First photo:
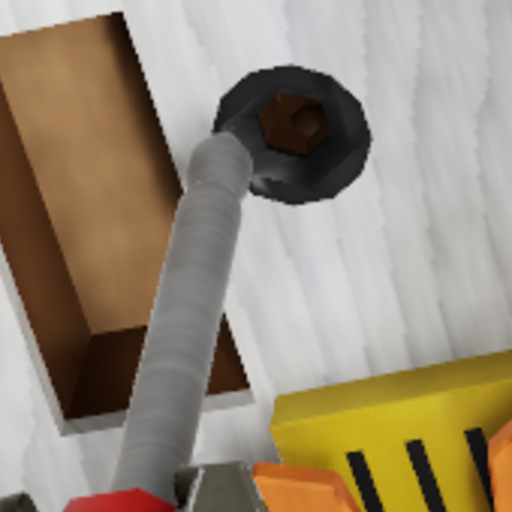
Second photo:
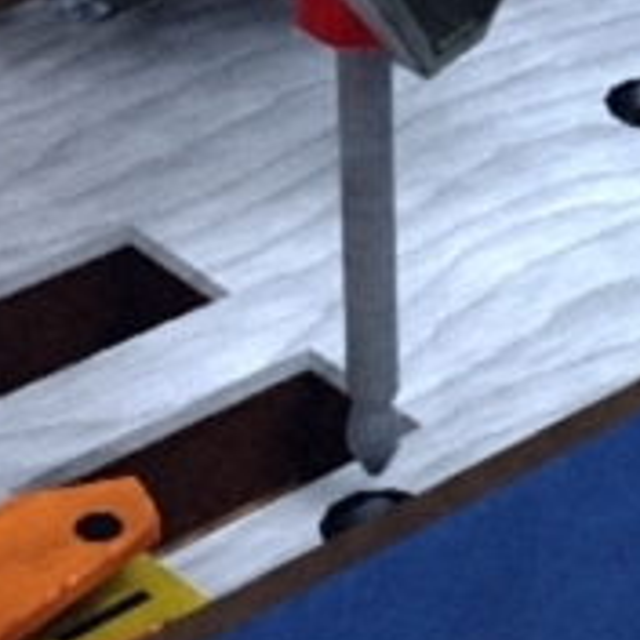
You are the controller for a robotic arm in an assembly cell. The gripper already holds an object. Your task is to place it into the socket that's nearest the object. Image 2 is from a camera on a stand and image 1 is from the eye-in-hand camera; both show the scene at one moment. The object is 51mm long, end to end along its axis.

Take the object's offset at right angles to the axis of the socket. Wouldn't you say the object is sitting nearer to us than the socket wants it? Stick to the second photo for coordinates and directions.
No

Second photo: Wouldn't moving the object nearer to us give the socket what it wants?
Yes

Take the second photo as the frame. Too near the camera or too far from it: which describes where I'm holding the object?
Too far from it.

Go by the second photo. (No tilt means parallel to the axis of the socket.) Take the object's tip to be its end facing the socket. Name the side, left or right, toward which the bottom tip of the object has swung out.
right

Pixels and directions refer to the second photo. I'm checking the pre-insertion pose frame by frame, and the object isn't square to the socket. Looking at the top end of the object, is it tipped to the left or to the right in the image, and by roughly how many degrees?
To the left, about 3°

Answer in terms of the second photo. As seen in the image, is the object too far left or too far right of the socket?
Too far left

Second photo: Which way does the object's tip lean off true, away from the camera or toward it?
Away

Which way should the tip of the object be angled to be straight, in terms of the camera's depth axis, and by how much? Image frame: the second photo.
Toward the camera, 2°

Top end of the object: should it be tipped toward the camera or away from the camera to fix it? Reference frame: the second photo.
away
